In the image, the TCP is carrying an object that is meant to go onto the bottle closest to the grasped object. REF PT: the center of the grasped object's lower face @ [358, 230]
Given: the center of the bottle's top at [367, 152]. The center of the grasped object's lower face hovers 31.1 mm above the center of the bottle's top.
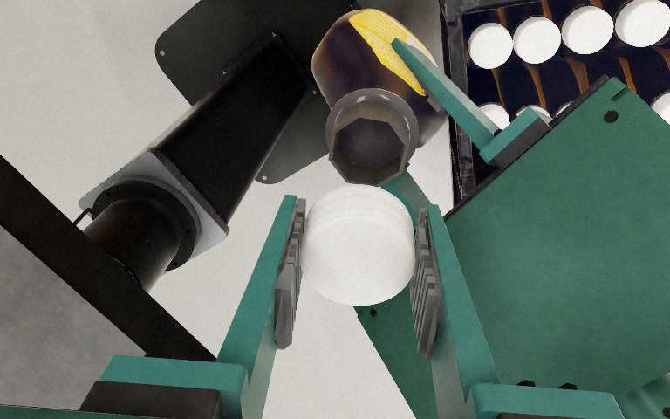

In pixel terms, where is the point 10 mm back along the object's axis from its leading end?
[357, 247]

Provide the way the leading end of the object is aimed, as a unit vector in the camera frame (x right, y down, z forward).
[0.07, -0.54, 0.84]

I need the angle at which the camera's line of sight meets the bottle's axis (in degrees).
25.3

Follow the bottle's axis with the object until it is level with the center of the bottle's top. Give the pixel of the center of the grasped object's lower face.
[365, 186]

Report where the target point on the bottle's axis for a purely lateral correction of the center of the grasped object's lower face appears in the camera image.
[359, 192]

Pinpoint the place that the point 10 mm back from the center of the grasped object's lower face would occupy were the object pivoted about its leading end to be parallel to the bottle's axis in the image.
[355, 247]

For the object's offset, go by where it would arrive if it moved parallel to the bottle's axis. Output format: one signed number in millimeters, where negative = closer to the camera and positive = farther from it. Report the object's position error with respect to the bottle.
15

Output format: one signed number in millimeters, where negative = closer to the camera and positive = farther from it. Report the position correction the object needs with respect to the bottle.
-15
